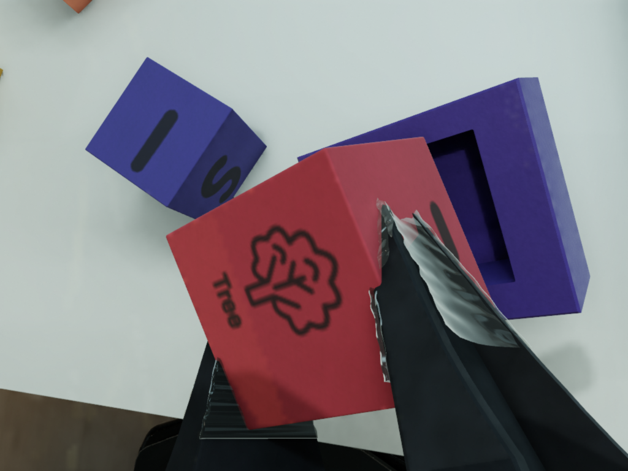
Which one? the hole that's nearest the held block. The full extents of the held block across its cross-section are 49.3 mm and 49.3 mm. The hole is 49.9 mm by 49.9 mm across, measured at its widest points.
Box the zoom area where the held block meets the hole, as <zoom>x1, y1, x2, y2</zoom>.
<zoom>210, 60, 560, 410</zoom>
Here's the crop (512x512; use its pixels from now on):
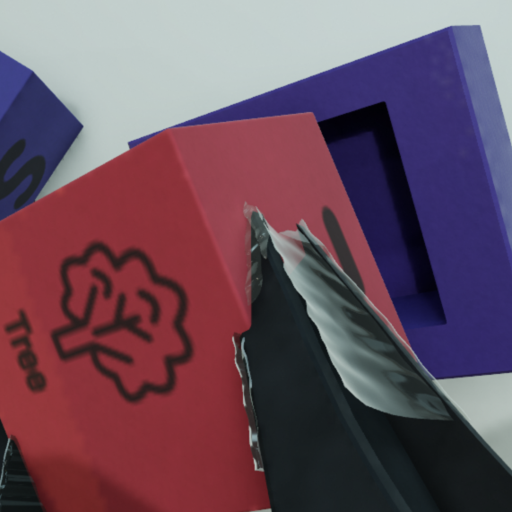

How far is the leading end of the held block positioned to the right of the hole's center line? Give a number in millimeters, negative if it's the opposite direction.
0.6

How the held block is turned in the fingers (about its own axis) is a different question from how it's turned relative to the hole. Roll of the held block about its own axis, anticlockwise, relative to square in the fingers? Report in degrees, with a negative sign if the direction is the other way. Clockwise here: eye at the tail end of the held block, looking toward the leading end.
-6

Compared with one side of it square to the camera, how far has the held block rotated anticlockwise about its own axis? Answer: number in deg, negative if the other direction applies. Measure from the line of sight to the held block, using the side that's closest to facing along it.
-7

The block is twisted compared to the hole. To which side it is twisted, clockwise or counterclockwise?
Counterclockwise

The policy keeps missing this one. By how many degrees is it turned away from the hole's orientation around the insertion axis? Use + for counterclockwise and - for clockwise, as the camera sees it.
8°

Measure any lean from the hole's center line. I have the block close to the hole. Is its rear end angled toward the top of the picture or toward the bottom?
Top

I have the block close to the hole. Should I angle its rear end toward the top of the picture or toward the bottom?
Bottom

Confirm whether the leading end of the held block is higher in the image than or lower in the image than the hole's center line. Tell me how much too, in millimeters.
lower, 0.5 mm

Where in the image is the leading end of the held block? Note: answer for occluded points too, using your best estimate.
(251, 282)

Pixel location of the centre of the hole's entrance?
(309, 238)

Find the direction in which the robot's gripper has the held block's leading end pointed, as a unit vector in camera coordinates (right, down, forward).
[0.54, -0.20, 0.82]

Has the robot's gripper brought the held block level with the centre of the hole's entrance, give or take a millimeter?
no

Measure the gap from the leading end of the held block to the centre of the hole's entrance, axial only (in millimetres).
33.9 mm

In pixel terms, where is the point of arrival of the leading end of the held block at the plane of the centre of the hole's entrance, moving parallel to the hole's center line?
(311, 240)

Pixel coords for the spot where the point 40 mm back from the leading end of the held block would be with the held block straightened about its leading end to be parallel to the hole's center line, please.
(141, 357)
